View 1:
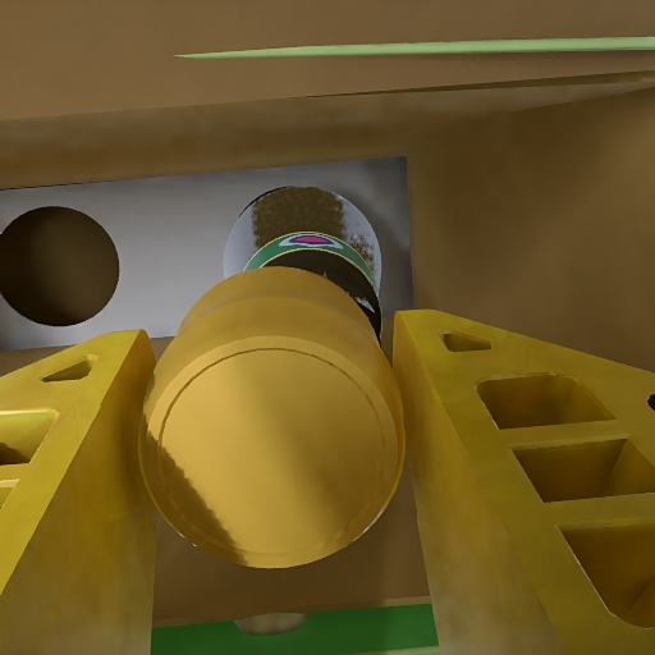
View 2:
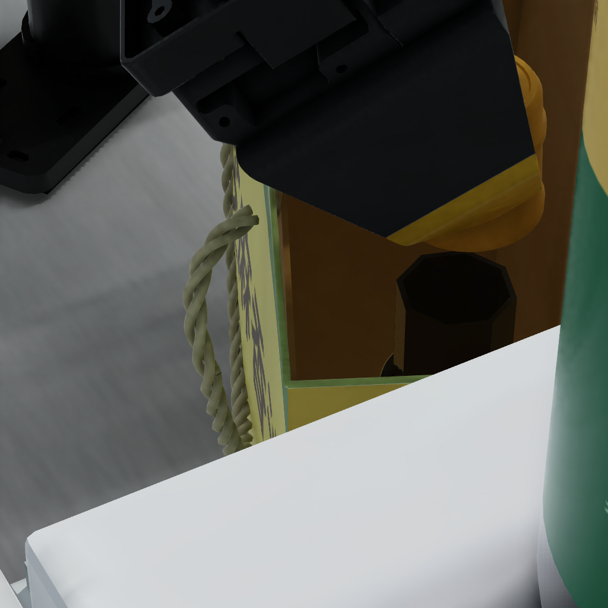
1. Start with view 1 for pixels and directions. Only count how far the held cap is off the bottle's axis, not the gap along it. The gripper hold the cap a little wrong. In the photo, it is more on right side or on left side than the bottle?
Left side
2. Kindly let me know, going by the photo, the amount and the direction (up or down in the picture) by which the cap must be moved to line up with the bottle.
Down, 2.6 mm
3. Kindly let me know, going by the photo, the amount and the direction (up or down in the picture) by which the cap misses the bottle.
Up, 2.6 mm
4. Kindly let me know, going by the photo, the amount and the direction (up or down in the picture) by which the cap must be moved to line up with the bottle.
Down, 2.6 mm
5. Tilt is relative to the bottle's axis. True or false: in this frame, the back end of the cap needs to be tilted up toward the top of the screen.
True
